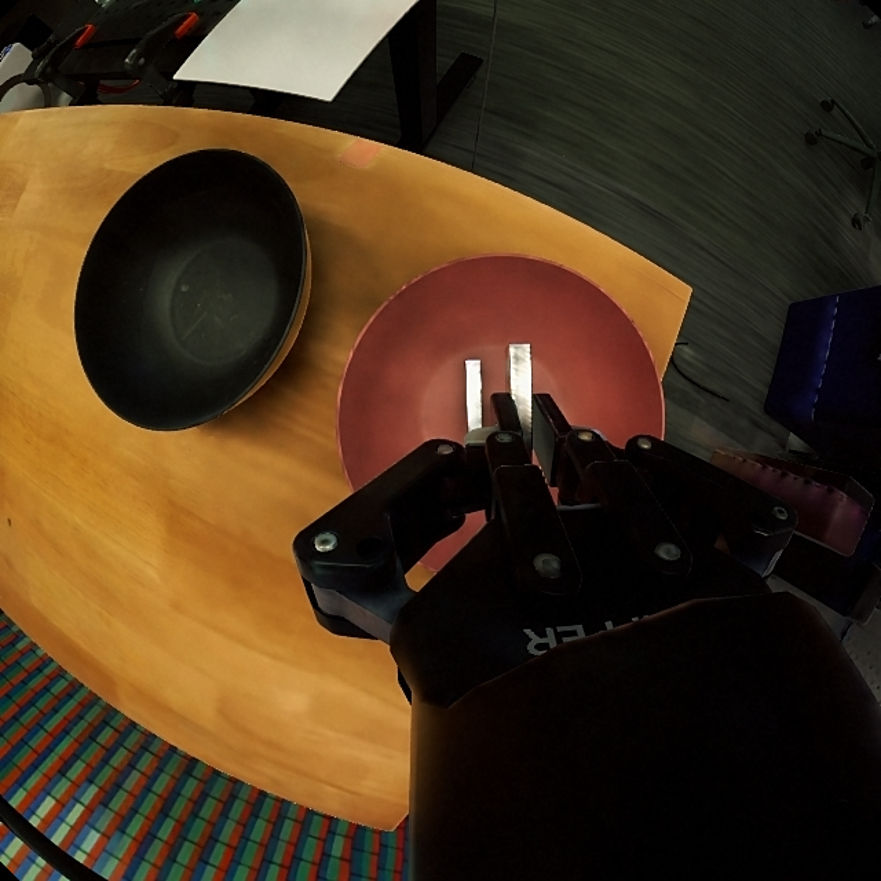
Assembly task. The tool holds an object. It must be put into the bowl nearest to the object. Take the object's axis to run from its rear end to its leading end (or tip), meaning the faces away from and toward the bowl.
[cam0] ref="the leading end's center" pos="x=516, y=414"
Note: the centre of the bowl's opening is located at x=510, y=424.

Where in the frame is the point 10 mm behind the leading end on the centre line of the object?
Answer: x=520, y=415
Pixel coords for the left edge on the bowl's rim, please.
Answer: x=338, y=424
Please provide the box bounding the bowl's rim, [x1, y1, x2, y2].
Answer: [339, 256, 662, 582]
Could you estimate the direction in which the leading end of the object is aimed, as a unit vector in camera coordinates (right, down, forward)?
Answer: [0.01, -0.11, 0.99]
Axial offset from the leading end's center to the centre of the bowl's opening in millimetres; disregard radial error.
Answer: Hard to tell when looking along the axis: about 19 to 41 mm. A look from the side would help.
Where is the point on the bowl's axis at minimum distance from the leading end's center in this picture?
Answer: x=519, y=428
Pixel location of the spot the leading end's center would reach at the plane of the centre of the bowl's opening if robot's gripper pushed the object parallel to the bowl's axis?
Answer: x=507, y=411
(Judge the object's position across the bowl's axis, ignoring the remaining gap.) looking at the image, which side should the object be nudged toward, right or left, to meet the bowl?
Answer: right
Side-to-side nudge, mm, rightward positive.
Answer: 1.6 mm
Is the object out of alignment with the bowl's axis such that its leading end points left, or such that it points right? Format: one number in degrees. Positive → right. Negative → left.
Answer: 0.5
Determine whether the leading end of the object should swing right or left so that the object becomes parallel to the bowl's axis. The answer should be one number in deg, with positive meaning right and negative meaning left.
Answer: -0.5
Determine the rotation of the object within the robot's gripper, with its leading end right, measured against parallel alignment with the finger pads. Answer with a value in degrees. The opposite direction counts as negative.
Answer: 0.0
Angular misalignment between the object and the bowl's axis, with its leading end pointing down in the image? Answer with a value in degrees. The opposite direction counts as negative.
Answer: 0.4
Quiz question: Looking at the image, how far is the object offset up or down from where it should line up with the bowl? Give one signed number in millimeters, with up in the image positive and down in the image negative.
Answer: +6.2 mm
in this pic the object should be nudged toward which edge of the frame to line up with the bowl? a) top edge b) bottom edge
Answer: b
